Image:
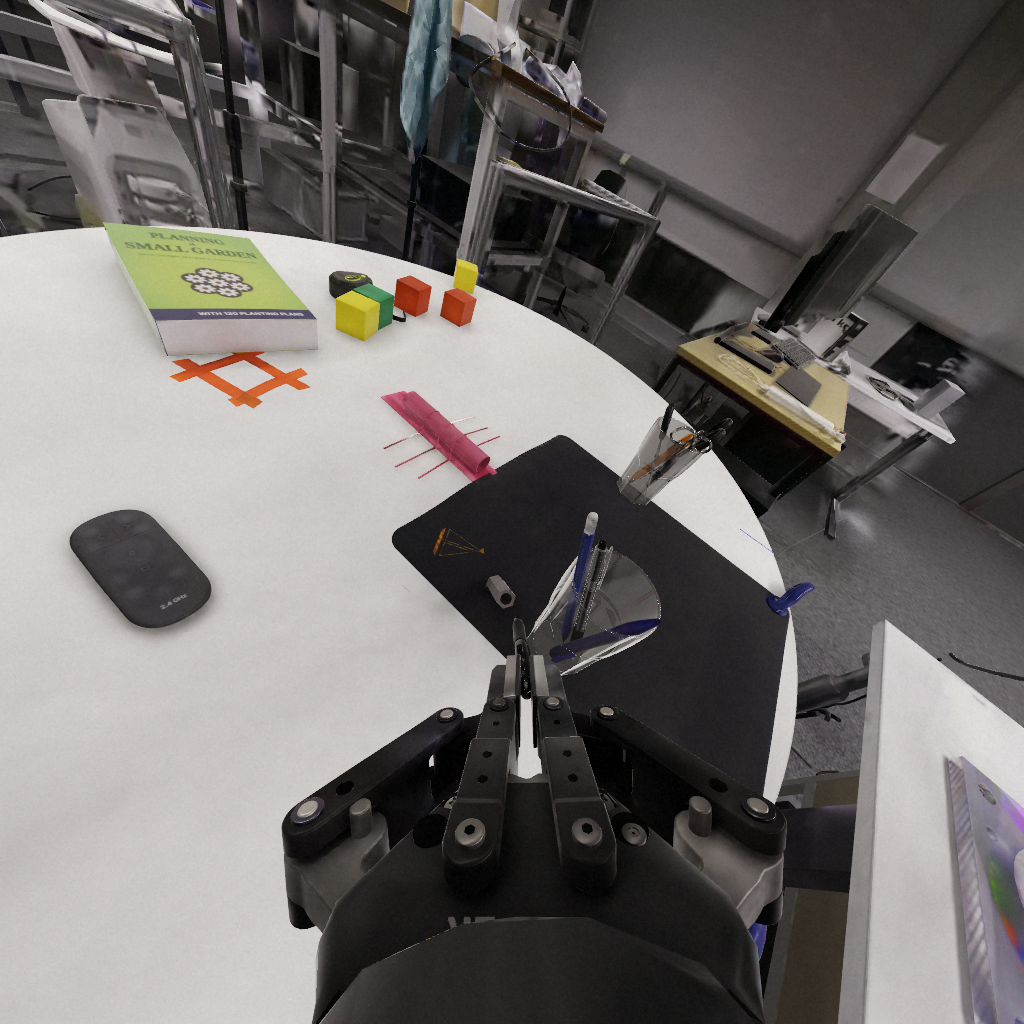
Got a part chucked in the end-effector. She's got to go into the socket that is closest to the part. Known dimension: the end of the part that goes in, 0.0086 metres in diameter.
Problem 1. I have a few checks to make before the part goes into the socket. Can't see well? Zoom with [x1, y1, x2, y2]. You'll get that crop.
[450, 550, 550, 650]
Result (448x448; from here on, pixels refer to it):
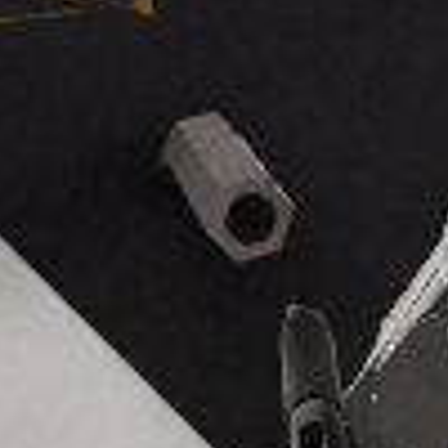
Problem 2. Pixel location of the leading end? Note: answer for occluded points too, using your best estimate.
(300, 294)
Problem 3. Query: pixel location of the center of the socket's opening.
(251, 218)
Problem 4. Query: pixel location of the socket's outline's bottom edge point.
(251, 244)
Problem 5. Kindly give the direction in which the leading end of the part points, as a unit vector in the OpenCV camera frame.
[-0.02, 0.01, 1.00]
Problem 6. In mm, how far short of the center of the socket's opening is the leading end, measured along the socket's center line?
Unclear at this size: about 6 to 41 mm. A closer look would settle it.
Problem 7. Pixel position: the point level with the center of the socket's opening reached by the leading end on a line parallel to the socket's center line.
(268, 247)
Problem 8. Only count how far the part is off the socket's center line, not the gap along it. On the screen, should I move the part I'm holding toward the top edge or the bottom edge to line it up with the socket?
top
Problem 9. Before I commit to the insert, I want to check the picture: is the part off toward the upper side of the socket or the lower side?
It's off toward the lower side in the picture.
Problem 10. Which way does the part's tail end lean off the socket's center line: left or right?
Left
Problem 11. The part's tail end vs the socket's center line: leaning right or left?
Left
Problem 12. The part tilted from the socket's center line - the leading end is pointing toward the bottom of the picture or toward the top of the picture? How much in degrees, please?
3.4° down
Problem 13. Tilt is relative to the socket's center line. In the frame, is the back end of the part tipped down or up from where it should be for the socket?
up
